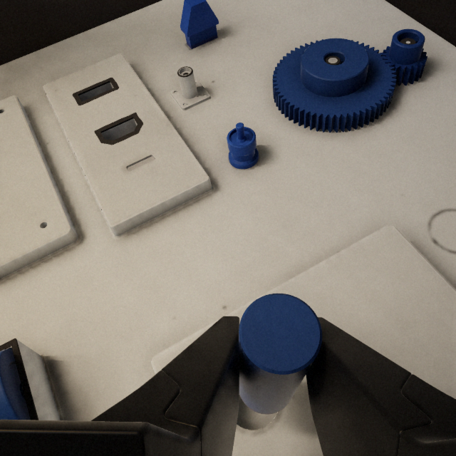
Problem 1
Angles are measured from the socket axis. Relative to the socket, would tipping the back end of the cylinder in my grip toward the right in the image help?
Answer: No

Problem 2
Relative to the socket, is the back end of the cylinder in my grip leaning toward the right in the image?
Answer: Yes

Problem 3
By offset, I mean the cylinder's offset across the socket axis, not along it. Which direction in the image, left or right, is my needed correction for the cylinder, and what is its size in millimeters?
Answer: Left, 5.0 mm

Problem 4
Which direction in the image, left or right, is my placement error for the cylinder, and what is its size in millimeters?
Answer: Right, 5.0 mm

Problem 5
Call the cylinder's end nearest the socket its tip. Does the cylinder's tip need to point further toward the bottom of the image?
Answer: Yes
